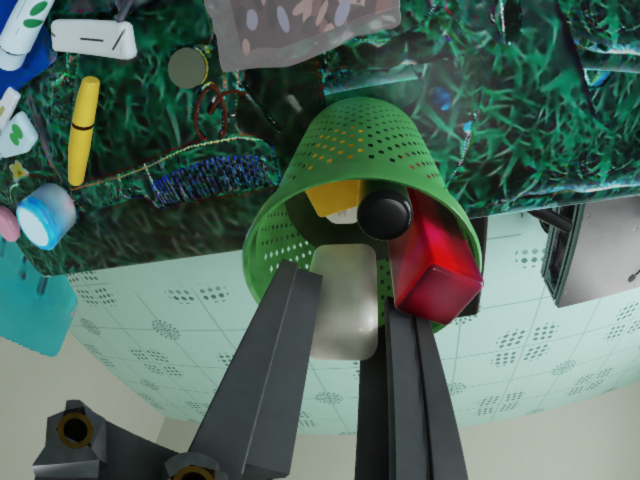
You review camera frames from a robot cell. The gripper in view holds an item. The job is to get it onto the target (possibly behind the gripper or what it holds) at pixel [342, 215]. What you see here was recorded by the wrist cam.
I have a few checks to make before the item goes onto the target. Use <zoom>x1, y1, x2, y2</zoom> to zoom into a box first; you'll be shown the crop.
<zoom>200, 140, 430, 370</zoom>
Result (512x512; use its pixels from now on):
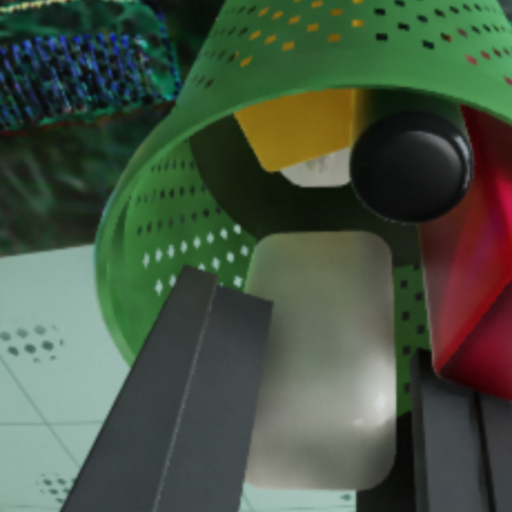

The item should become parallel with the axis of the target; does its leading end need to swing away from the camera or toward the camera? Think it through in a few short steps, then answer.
If it were straight, the item would be seen about 43° from end-on
It's seen about 38° from end-on
Its tail end leans 43 - 38 = 5° toward the camera, so its leading end points away from the camera
Final answer: toward

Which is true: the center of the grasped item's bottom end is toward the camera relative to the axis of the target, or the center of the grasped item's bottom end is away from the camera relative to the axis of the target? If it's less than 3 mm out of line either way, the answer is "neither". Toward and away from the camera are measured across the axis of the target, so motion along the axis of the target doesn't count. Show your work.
Leading end at [323, 284], target at [317, 167]
Gap along the axis ≈ 48.4 mm
Pushed straight on, it lands at [335, 128]
Its miss has a component of 41.0 px toward the camera
Scale that way ≈ 3.94 px/mm
Offset = 41.0 / 3.94 = 10.4 mm
Final answer: toward

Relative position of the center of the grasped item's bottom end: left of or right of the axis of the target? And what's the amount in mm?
3.0 mm right
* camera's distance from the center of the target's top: 16.0 cm
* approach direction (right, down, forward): [0.11, -0.61, 0.78]
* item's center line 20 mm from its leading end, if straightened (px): [315, 382]
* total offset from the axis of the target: 10.8 mm
